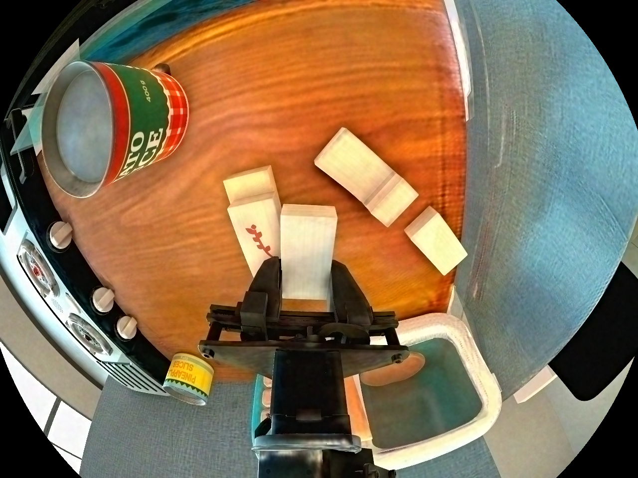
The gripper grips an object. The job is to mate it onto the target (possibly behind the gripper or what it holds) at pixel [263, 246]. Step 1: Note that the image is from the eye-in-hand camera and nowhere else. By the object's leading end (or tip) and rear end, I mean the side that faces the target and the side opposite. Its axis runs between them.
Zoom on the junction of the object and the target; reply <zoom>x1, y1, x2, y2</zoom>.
<zoom>220, 180, 440, 400</zoom>
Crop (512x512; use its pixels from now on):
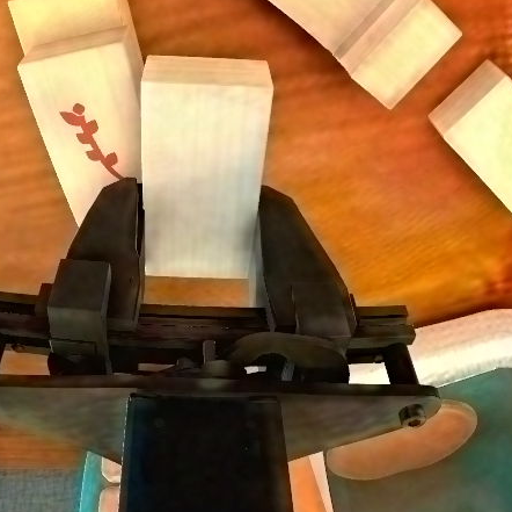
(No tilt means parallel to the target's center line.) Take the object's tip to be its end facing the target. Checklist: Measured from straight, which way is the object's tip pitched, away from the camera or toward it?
The tip is pitched 2° toward the camera.
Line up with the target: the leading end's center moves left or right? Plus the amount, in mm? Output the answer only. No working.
Left, 27.5 mm
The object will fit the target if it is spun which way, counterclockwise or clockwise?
counterclockwise
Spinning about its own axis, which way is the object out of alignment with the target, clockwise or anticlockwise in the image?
It's out clockwise.
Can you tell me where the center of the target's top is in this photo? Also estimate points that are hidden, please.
(100, 154)
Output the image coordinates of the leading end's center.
(201, 161)
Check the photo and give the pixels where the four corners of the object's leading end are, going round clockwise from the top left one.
(147, 54), (267, 60), (245, 244), (149, 241)
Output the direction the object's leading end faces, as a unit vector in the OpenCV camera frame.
[-0.04, -0.53, 0.85]
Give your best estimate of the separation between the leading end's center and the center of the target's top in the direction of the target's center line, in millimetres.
2.4 mm
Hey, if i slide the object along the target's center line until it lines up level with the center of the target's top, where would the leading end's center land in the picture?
(201, 156)
